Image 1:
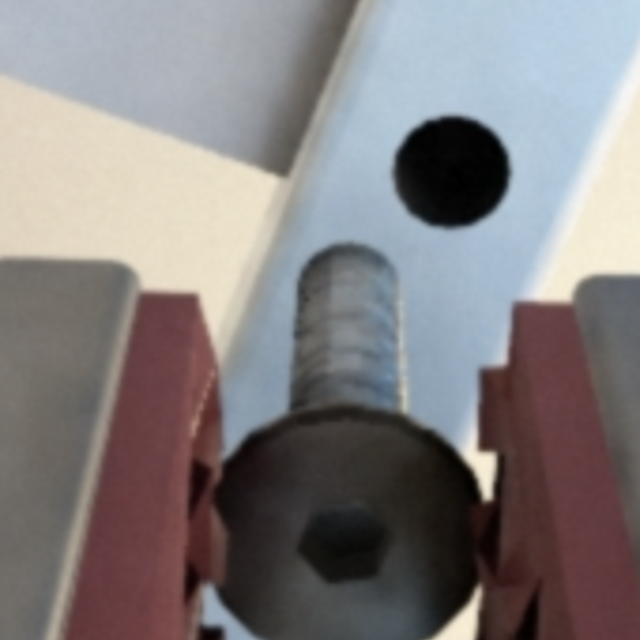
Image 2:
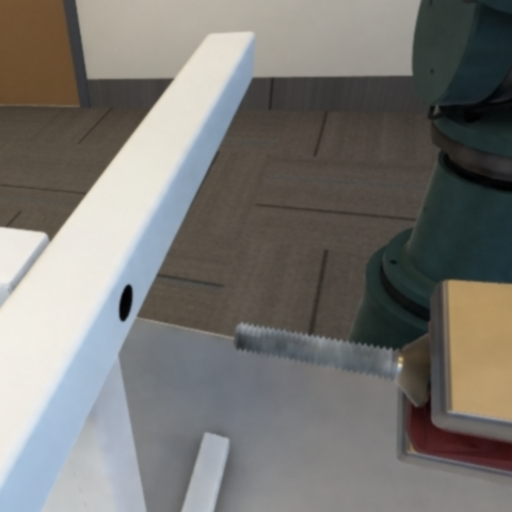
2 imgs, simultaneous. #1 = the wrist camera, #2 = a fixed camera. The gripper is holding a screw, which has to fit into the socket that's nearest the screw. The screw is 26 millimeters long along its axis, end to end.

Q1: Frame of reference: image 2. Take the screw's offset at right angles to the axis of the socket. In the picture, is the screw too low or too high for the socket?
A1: It's too low in the picture.
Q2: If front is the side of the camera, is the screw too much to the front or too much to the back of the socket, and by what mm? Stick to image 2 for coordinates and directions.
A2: Too much to the back, 5 mm.
